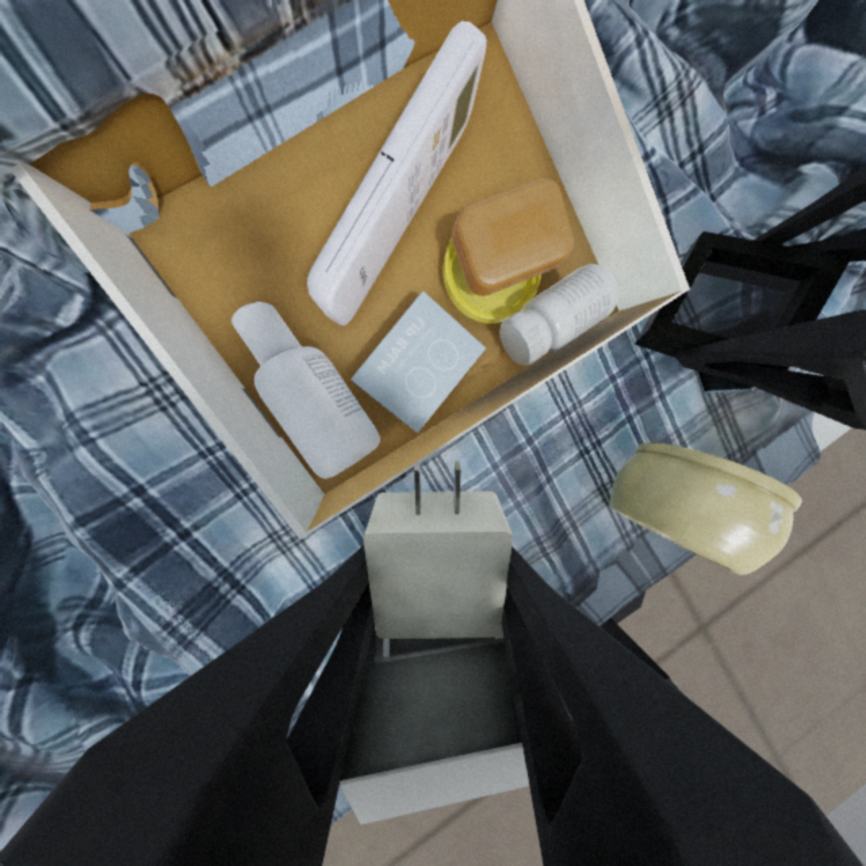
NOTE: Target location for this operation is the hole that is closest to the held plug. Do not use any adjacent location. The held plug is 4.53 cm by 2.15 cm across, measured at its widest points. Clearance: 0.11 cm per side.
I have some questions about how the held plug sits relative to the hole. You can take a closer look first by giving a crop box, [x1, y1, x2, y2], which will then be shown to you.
[260, 410, 570, 720]
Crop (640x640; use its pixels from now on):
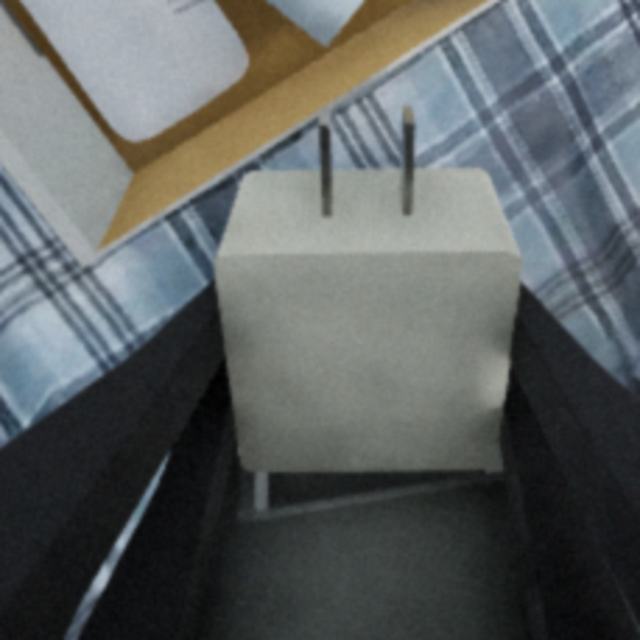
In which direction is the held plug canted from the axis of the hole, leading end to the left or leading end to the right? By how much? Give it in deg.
0°
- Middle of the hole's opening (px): (378, 419)
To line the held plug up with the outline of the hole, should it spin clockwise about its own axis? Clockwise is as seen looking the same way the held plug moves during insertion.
No
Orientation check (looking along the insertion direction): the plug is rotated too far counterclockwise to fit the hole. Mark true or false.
False
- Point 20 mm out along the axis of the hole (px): (378, 353)
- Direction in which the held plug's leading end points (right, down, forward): [0.01, 0.93, 0.36]
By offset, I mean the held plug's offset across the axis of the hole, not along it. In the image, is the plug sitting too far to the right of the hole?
No
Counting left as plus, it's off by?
2 mm
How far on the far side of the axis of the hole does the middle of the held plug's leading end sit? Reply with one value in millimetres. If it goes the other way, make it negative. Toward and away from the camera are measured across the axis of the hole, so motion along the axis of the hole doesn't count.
-1
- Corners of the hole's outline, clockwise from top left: (259, 378), (474, 348), (516, 468), (254, 511)
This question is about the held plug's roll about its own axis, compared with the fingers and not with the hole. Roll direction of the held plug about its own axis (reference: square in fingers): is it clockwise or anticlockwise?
Anticlockwise
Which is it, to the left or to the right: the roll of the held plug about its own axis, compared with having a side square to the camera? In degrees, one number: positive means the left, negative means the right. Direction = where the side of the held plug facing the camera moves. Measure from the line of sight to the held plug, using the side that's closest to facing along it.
-1
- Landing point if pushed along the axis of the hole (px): (367, 422)
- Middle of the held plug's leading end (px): (367, 413)
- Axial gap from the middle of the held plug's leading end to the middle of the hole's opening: 3 mm
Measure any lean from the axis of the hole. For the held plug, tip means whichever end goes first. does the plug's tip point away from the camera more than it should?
no
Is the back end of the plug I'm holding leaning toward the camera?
No.
